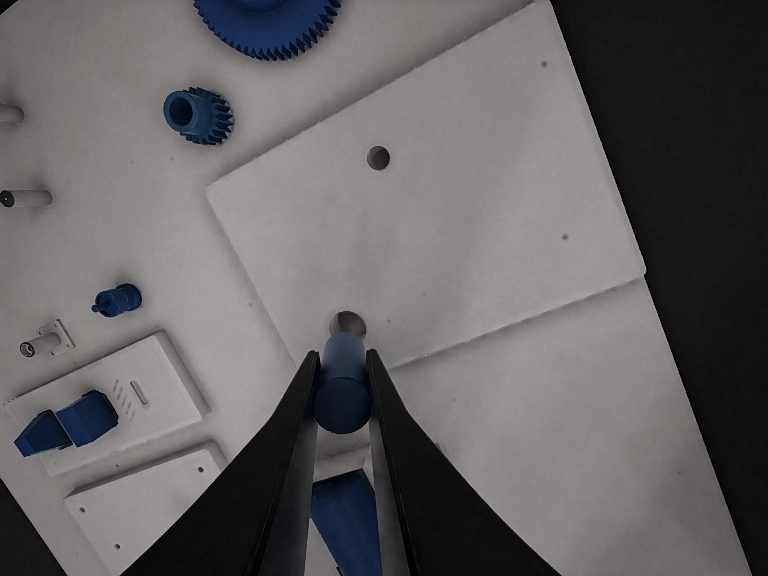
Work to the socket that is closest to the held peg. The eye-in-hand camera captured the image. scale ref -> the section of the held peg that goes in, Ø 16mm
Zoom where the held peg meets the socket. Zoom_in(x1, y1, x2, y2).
zoom_in(230, 260, 450, 480)
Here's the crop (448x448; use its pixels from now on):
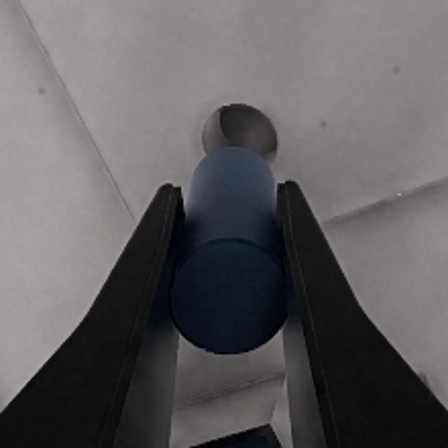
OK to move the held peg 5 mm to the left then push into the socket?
No. Tilt the held peg's tail end 15° to the left and 6° toward the bottom of the picture, pivoting on its leading end. Then make that move, and guide it straight in.
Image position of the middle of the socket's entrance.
(239, 141)
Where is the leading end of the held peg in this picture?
(232, 187)
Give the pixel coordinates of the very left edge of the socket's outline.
(201, 139)
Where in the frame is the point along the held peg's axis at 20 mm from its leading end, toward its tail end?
(232, 222)
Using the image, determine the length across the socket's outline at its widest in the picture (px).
78 px
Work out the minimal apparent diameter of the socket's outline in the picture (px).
70 px
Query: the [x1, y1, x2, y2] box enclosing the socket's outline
[202, 104, 277, 177]
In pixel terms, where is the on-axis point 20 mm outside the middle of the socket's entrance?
(213, 176)
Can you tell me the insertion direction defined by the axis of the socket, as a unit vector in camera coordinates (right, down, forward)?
[0.17, -0.24, 0.95]
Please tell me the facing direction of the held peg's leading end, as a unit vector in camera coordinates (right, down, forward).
[-0.09, -0.14, 0.99]
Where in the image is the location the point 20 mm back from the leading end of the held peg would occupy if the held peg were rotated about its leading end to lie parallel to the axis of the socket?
(201, 234)
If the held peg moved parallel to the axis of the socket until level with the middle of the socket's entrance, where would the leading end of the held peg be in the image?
(262, 143)
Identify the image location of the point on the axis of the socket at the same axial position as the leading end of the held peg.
(206, 185)
